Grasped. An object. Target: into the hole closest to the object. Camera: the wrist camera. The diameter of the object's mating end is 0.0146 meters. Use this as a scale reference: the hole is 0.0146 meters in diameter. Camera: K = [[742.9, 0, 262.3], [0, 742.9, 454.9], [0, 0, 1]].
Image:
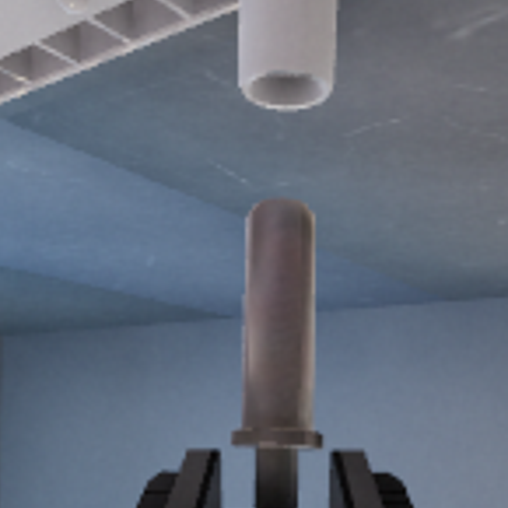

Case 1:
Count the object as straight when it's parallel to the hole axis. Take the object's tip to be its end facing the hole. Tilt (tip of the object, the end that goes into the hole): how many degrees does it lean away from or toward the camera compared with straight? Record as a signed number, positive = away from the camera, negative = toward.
5.2°
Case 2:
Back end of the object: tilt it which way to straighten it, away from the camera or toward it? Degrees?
Away from the camera, 5.2°
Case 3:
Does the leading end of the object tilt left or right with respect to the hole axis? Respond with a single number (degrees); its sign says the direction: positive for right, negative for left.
0.4
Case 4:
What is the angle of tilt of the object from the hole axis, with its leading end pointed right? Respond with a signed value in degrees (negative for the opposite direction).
0.4
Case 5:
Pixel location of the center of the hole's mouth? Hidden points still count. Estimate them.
[285, 90]
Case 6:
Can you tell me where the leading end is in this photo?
[281, 208]
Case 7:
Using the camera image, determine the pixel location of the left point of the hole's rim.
[250, 90]
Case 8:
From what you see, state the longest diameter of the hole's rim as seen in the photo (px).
71 px
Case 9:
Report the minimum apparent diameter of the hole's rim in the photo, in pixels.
32 px
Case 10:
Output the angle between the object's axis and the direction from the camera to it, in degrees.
68.7°
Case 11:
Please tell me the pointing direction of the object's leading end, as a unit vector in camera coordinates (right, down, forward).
[0.04, -1.00, 0.05]
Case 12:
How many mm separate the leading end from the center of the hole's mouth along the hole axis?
25.7 mm
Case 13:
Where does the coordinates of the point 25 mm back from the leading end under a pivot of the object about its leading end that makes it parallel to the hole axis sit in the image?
[278, 327]
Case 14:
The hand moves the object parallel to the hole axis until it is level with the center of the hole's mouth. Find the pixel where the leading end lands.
[284, 84]
